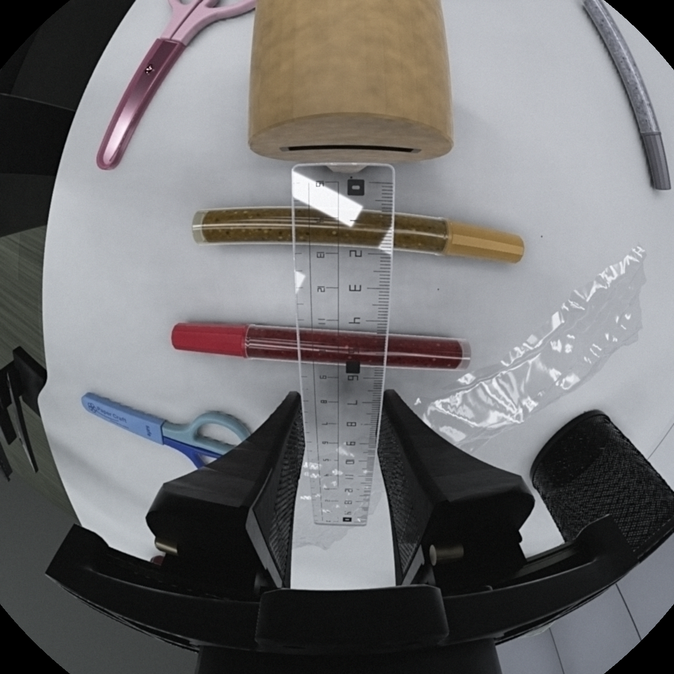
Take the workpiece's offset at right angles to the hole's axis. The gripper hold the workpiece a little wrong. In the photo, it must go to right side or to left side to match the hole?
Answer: Right side

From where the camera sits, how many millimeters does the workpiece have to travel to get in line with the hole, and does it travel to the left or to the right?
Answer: 2.1 mm, to the right

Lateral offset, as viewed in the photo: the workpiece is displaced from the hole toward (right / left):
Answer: Left

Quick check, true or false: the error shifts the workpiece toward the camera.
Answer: False

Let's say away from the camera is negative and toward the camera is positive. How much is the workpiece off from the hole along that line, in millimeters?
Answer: -7.1 mm

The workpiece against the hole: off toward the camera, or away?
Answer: away
